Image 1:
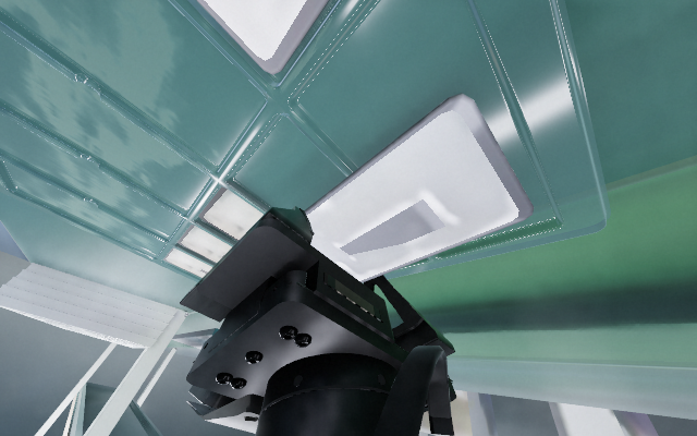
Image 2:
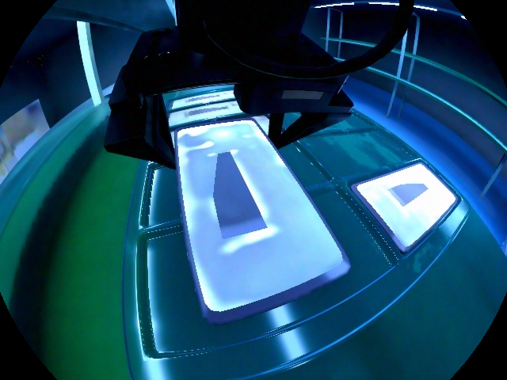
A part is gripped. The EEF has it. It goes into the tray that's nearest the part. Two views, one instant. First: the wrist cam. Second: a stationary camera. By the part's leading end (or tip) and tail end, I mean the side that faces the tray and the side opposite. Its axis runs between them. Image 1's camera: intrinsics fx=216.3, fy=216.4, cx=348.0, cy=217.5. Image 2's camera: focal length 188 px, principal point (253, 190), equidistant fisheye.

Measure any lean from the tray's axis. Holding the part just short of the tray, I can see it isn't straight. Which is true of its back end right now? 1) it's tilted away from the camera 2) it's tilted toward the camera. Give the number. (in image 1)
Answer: 2
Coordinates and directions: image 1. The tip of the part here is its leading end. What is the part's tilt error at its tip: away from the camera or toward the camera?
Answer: The tip is off by 7° away from the camera.
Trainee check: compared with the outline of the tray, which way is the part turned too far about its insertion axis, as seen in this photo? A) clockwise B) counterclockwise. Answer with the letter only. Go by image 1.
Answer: B
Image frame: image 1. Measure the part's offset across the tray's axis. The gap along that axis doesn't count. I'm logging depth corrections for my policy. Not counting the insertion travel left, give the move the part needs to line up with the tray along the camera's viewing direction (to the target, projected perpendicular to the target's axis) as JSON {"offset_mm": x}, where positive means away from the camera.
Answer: {"offset_mm": -4.9}
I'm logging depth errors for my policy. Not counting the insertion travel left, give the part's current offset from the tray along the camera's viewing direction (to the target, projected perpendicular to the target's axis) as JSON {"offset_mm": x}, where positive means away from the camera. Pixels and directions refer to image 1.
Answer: {"offset_mm": 4.9}
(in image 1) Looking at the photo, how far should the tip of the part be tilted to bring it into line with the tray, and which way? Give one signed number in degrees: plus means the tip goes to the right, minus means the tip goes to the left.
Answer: 2°
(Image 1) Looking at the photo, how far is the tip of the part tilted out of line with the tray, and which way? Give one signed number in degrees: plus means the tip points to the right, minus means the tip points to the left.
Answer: -2°
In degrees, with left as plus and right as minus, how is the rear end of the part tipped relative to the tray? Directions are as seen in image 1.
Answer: -2°
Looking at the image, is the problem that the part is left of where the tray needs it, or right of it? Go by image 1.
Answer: It's right of it.
